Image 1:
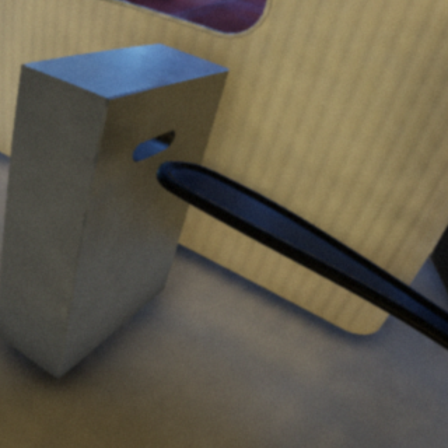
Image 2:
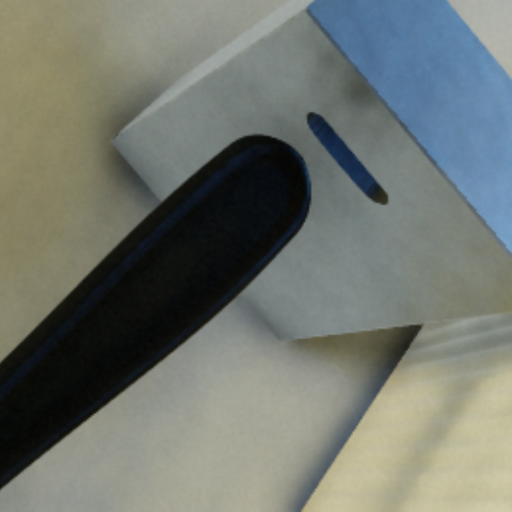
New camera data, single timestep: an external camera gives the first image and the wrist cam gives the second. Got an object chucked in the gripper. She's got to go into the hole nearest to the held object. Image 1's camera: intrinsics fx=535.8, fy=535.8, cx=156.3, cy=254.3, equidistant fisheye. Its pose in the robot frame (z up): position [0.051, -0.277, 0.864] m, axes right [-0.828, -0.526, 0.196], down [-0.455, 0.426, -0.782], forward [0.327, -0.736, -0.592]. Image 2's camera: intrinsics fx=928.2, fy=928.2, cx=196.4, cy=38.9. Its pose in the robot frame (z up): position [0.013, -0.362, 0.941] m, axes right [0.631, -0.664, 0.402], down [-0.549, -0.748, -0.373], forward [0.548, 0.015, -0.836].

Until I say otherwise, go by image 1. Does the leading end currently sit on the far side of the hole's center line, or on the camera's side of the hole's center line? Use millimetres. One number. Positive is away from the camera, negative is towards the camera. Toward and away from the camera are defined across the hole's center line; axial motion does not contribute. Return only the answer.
-5.7
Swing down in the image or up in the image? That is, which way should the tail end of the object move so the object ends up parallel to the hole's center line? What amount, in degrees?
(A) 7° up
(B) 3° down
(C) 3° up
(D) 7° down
C
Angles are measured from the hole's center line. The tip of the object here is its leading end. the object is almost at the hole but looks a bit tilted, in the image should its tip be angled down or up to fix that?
its tip should be angled down.
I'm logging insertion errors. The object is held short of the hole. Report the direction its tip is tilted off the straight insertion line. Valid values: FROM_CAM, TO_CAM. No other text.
FROM_CAM
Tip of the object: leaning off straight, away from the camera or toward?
Away
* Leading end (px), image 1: (163, 166)
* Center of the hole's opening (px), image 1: (154, 146)
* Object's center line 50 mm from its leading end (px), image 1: (335, 265)
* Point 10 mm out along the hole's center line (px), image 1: (186, 160)
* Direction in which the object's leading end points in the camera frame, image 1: [-0.79, -0.50, 0.36]
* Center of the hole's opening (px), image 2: (346, 159)
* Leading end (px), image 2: (297, 156)
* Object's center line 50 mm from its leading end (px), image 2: (89, 347)
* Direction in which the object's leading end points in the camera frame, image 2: [0.68, -0.51, 0.52]
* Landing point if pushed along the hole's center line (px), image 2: (319, 132)
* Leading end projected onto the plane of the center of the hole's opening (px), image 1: (140, 155)
